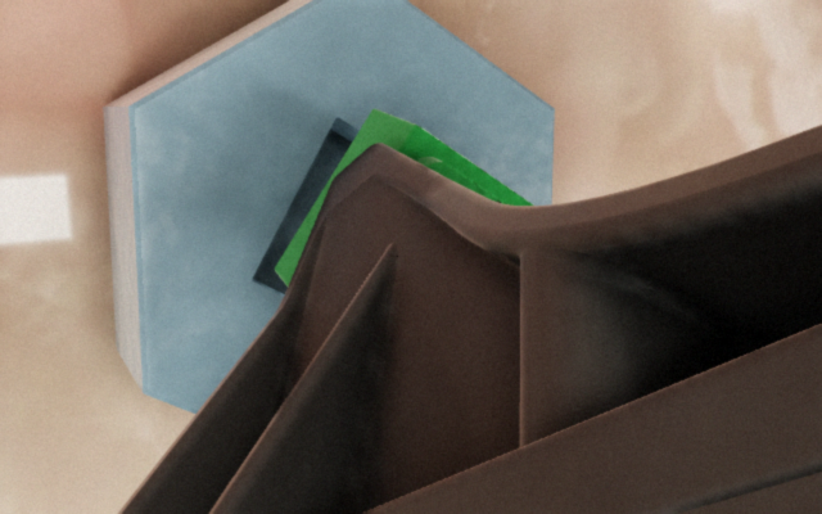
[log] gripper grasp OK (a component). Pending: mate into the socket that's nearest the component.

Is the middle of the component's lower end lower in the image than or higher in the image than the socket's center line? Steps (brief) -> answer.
Leading end at [396, 233], socket at [368, 238]
Gap along the axis ≈ 10.0 mm
Pushed straight in, it lands at [373, 226]
Its miss has a component of 13.2 px toward the top of the picture
Scale that way ≈ 5.4 px/mm
Offset = 13.2 / 5.4 = 2.4 mm
So: higher

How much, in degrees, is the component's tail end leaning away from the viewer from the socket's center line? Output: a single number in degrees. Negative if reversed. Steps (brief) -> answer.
If it were straight, the component would be seen about 27° from end-on
It's seen about 26° from end-on
Its tail end leans 27 - 26 = 1° toward the viewer, so its leading end points away from the viewer
So: -1

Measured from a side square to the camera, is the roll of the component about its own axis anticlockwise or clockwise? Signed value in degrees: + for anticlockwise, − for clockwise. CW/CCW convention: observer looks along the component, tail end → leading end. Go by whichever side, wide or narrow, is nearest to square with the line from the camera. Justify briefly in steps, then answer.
Across its leading end, its midline runs from [348, 309] to [444, 155]
Square to the camera, that would run from [343, 306] to [449, 159]
So it's rolled about 4° anticlockwise
So: +4

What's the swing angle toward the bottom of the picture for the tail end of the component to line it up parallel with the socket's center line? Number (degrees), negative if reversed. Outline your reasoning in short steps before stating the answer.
Leading end at [396, 233]
10 mm back along its center line: [418, 248]
If it were straight, that would be at [422, 240]
The difference has a component of 9.0 px toward the bottom of the picture
At about 6.07 px/mm, that's 9.0 / 6.07 = 1.5 mm
Its tail end leans asin(1.5 / 10) = 9° that way, so its leading end points toward the top of the picture
So: -9

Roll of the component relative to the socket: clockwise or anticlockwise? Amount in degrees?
clockwise, 1 deg

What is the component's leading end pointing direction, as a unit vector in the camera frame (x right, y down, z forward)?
[-0.37, -0.28, 0.88]

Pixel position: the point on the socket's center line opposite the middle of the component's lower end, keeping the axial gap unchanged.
[391, 246]
